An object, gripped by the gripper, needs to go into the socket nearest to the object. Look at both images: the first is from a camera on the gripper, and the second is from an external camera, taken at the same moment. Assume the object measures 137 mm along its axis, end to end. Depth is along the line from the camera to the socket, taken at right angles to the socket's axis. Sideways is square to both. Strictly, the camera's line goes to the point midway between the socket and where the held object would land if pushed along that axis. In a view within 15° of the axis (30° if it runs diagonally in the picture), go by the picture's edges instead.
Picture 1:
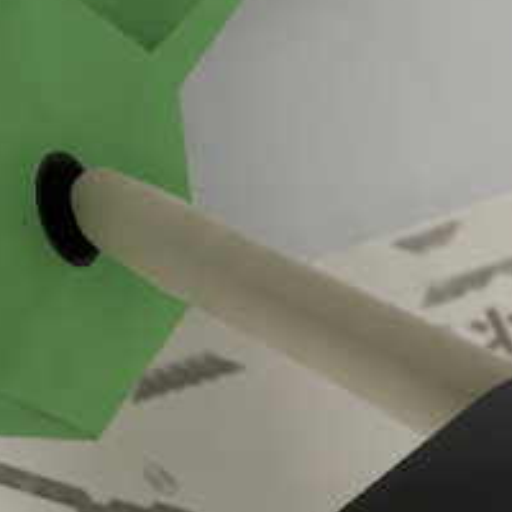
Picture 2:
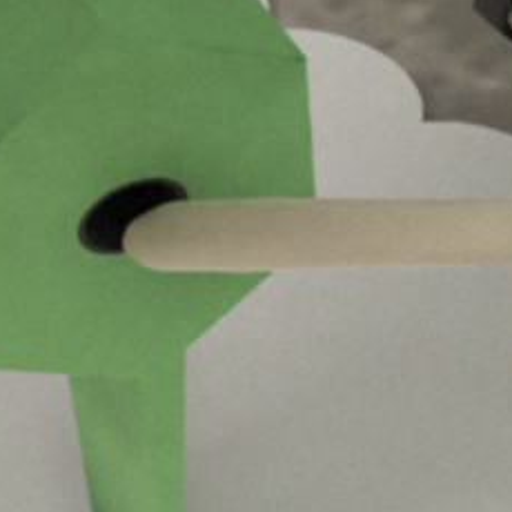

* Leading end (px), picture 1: (95, 204)
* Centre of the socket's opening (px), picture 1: (70, 209)
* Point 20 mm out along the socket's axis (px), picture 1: (203, 198)
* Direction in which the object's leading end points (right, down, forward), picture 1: [-0.17, -0.27, 0.95]
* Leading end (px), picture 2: (148, 236)
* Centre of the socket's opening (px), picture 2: (133, 216)
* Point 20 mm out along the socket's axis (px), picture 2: (201, 310)
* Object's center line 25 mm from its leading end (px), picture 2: (244, 235)
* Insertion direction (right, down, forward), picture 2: [-0.40, -0.60, 0.69]
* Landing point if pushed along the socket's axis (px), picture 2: (135, 218)
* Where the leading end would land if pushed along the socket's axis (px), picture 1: (71, 206)

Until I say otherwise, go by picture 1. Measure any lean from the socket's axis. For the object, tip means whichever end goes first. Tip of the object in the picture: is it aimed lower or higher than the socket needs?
higher

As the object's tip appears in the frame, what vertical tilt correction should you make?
Tip tilted down

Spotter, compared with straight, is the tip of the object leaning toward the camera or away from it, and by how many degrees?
Away from the camera, 35°

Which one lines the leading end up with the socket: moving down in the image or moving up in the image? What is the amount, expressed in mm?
0.5 mm down

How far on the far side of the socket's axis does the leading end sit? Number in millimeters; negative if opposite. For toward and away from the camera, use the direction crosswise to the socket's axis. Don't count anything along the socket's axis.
0.2
